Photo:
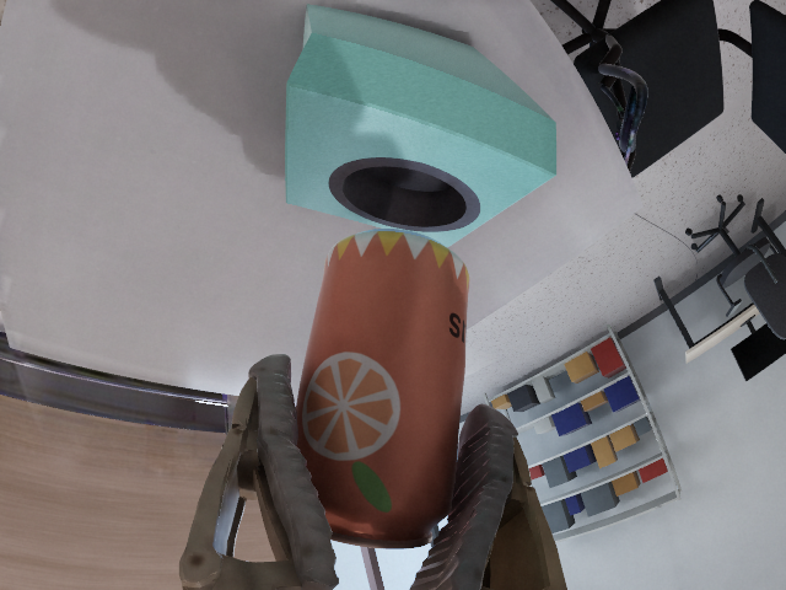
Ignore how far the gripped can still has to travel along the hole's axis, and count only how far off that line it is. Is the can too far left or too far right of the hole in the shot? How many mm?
Right, 3.5 mm
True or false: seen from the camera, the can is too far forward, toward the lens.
True
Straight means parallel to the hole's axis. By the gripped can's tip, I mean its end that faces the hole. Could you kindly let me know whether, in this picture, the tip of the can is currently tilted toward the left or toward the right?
The tip is tilted toward the left.
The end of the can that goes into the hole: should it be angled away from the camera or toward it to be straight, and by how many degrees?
Toward the camera, 12°
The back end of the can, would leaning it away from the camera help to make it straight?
Yes
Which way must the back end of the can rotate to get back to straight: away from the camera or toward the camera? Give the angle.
Away from the camera, 12°
